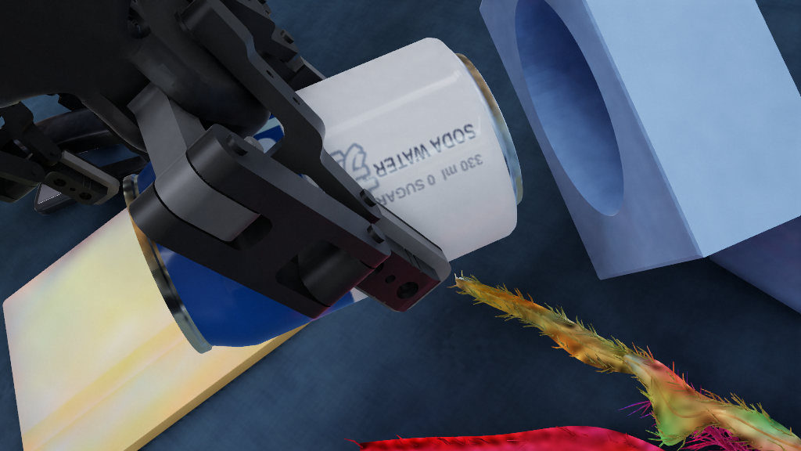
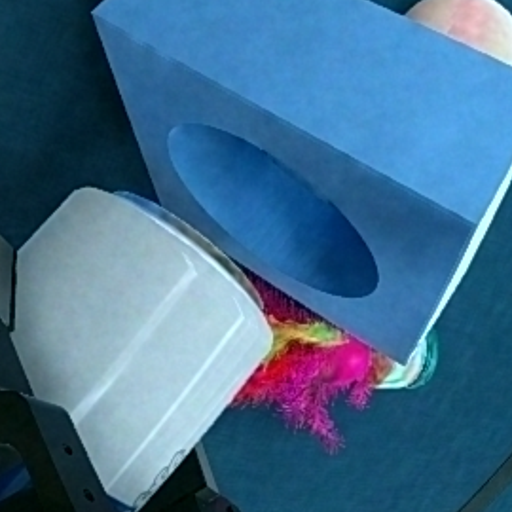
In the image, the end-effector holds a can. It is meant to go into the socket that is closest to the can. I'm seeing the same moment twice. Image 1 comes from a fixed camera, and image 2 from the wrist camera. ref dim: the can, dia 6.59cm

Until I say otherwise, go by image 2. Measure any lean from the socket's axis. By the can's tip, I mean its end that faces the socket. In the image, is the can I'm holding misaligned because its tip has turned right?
No
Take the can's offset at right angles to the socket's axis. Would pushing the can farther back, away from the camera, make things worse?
No
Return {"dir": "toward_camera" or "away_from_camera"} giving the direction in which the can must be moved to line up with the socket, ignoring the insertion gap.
{"dir": "away_from_camera"}
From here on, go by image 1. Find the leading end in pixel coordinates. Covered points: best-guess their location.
x=488, y=128
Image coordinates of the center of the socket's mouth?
x=565, y=106
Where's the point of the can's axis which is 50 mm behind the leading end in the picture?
x=340, y=191
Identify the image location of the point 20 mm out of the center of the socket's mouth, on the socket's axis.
x=505, y=131
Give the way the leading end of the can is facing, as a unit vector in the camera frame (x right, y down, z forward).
[0.91, -0.39, 0.10]
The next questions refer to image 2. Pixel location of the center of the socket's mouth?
x=267, y=217
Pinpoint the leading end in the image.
x=186, y=253
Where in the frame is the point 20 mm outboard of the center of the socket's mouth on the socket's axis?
x=222, y=271
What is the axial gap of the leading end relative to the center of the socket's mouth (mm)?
22 mm
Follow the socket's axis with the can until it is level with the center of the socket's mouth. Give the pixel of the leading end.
x=239, y=192
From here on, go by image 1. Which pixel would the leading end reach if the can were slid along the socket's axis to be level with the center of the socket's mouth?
x=554, y=101
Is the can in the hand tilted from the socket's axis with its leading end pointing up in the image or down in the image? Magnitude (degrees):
0 degrees
